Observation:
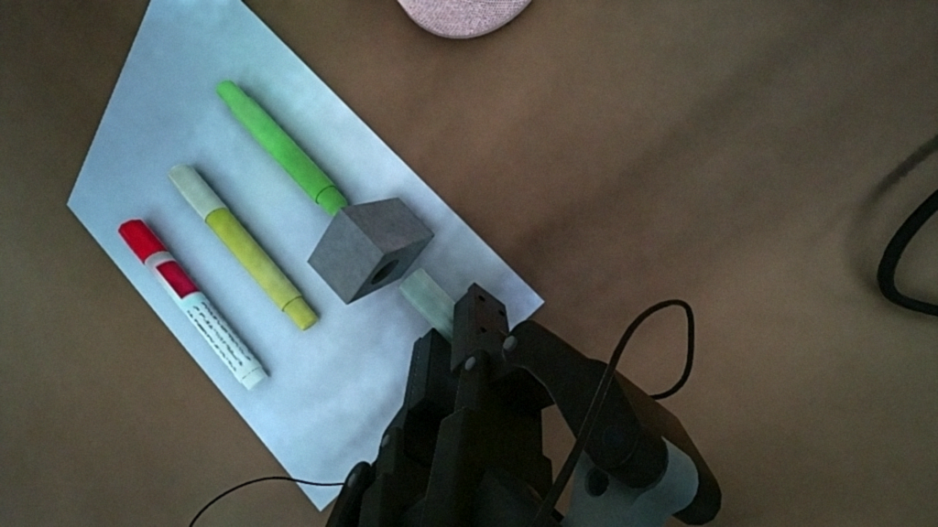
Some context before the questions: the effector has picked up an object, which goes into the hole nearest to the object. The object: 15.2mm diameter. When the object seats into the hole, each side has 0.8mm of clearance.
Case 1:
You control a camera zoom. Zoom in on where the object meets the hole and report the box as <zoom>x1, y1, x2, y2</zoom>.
<zoom>330, 240, 450, 360</zoom>
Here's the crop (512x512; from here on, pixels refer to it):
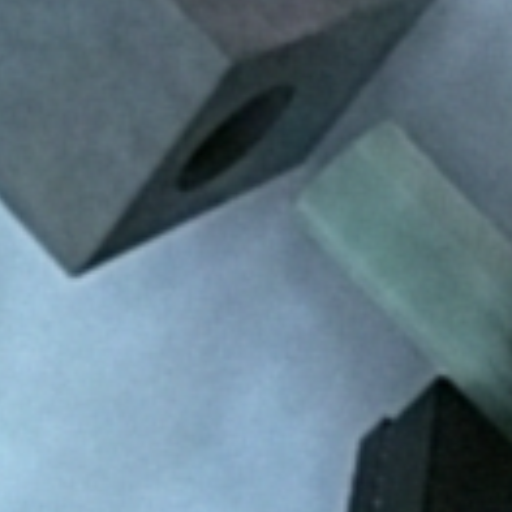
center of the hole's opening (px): [235, 138]
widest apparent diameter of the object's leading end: 134 px
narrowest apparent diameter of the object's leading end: 22 px
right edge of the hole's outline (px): [293, 85]
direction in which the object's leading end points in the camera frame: [-0.70, -0.71, 0.09]
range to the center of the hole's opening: 18.8 cm
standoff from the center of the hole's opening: 8.5 mm
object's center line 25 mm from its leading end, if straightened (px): [492, 325]
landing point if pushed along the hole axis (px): [292, 114]
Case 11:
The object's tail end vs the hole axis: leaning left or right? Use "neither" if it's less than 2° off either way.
neither
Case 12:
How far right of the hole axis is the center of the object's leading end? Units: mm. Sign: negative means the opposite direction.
6.3
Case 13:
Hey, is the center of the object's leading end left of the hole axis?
no
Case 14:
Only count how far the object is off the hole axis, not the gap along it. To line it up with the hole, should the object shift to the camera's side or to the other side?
the camera's side
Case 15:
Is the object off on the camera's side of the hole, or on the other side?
the other side
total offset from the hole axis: 11.4 mm
